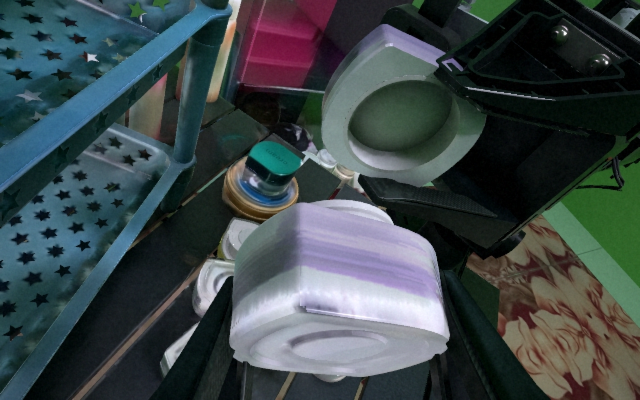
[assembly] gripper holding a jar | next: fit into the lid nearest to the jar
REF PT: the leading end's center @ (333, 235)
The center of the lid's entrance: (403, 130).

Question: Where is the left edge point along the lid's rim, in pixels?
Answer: (347, 139)
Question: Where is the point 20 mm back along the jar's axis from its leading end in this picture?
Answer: (337, 300)
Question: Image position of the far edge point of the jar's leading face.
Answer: (342, 262)
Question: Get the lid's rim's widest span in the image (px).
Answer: 115
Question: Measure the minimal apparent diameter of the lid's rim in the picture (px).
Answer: 87
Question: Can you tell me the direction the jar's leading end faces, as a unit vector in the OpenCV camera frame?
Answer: [-0.02, -0.81, 0.59]
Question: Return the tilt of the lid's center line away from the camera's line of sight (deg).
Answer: 39
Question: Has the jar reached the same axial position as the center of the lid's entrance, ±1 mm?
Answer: no
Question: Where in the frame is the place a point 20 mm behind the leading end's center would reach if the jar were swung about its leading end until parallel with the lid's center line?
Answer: (336, 296)
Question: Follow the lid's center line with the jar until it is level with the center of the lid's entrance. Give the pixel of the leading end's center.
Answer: (330, 152)
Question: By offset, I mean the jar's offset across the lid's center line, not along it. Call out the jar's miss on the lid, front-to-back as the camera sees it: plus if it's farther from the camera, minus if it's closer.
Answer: +4.8 mm
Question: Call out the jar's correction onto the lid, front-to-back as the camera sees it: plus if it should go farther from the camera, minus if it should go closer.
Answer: -4.8 mm
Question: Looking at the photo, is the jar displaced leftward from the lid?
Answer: Yes
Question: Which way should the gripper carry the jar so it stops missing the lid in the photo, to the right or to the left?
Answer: It should carry it to the right.
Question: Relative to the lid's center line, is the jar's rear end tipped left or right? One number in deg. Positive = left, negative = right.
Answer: +1
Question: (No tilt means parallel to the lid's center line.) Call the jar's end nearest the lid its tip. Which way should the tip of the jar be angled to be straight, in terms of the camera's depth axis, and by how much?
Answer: Away from the camera, 6°
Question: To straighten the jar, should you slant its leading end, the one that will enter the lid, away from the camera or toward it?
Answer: away
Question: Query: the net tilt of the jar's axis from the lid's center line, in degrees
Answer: 6
